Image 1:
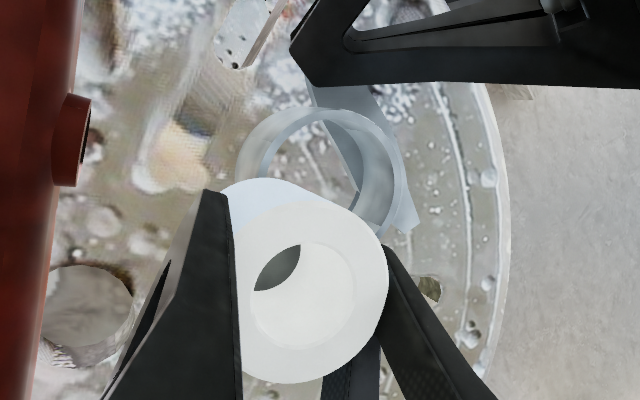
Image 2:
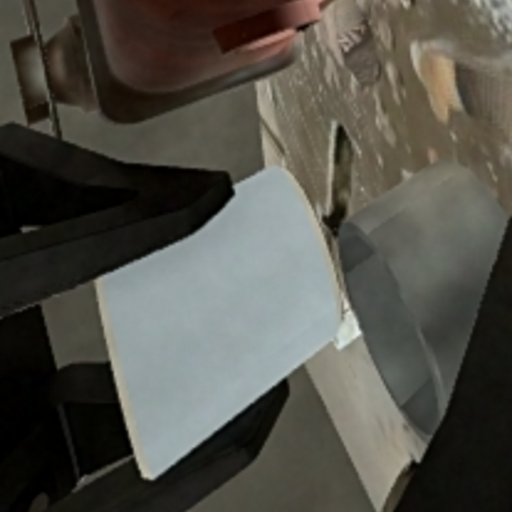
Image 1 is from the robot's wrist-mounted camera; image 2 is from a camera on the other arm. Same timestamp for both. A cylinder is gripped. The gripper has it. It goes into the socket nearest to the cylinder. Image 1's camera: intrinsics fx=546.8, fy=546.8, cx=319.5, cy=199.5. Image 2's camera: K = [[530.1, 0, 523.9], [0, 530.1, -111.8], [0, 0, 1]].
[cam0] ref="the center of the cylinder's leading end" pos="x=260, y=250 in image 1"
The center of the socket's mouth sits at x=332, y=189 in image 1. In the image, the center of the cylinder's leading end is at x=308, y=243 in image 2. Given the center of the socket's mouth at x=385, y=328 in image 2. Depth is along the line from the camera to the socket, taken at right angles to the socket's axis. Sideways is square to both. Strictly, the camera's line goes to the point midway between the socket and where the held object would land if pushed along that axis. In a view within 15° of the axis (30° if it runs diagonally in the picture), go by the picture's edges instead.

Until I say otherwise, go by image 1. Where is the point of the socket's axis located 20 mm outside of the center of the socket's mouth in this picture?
x=367, y=204
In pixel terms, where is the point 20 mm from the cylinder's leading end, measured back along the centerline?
x=285, y=275
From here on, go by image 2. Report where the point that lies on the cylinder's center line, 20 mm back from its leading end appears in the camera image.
x=199, y=312
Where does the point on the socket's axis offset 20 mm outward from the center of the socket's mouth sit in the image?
x=273, y=420
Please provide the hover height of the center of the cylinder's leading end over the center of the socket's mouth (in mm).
4.6 mm
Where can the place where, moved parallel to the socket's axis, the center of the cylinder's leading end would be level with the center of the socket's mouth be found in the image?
x=329, y=229
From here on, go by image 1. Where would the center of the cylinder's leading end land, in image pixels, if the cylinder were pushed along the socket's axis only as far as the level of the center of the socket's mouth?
x=255, y=245
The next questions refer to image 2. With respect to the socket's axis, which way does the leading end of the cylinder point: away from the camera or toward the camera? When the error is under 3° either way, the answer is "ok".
ok
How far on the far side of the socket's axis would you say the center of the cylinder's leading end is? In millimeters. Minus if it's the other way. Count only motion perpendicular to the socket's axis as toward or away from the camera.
11.0
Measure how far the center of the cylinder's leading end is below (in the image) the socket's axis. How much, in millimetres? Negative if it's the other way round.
-20.7
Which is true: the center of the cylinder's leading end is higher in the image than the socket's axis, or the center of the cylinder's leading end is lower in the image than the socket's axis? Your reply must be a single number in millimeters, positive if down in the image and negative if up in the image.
-20.7
